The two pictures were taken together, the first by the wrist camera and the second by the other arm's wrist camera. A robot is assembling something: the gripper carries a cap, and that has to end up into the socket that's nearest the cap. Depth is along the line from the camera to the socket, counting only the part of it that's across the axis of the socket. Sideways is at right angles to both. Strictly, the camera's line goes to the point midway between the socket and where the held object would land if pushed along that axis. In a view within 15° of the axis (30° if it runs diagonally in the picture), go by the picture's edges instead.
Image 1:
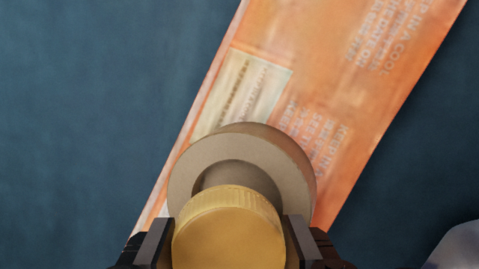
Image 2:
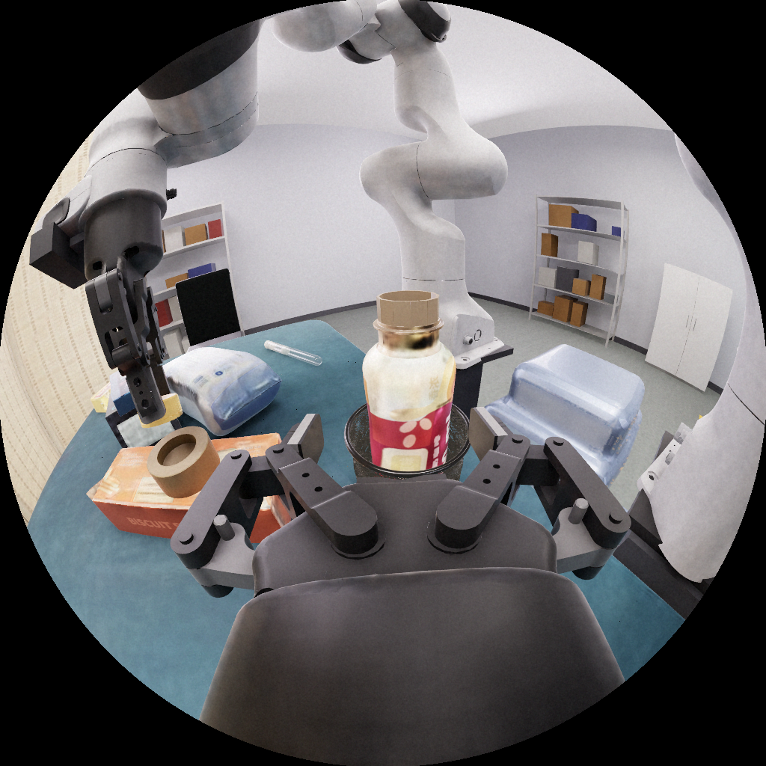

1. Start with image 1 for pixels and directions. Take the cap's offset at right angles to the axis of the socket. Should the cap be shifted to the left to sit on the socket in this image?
Yes

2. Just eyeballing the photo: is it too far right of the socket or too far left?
It's too far right.

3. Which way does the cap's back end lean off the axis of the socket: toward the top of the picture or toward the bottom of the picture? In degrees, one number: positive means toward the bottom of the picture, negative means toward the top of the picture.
6

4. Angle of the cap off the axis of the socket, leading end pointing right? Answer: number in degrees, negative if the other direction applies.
-16

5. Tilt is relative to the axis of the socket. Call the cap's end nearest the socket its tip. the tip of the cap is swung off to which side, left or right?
left

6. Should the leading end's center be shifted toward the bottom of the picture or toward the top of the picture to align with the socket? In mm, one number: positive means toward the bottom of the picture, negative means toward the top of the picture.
-0.2
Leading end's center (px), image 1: (228, 232)
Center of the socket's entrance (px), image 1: (235, 205)
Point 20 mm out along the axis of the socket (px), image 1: (222, 222)
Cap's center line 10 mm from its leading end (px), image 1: (228, 247)
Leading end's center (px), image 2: (162, 419)
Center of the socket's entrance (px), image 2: (176, 449)
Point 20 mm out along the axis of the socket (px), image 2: (165, 430)
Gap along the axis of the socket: 27.9 mm
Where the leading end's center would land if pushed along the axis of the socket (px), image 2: (176, 445)
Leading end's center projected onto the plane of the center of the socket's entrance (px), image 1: (246, 206)

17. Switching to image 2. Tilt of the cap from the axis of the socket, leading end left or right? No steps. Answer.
Left

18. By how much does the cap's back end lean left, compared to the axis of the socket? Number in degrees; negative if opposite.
-10
